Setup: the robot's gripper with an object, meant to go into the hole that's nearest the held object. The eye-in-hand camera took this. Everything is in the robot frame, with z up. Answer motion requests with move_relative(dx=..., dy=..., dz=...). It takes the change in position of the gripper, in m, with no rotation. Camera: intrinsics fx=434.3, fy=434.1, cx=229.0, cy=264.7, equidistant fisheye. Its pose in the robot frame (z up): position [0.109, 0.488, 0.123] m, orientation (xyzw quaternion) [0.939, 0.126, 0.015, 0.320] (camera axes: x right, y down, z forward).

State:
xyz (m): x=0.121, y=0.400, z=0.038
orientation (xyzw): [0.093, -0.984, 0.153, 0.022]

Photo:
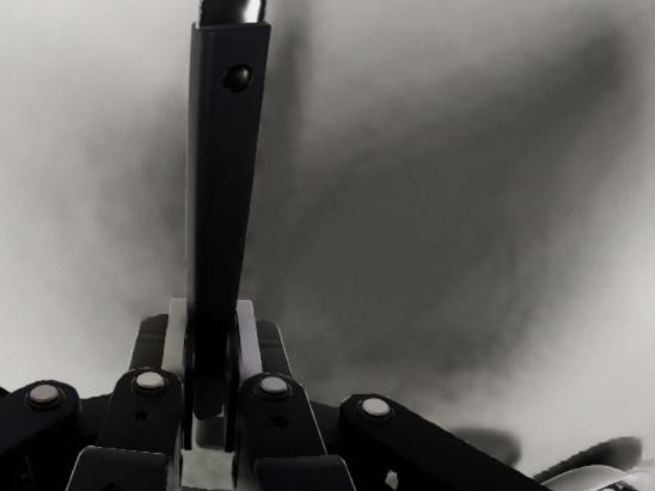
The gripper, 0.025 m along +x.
move_relative(dx=0.025, dy=0.000, dz=0.000)
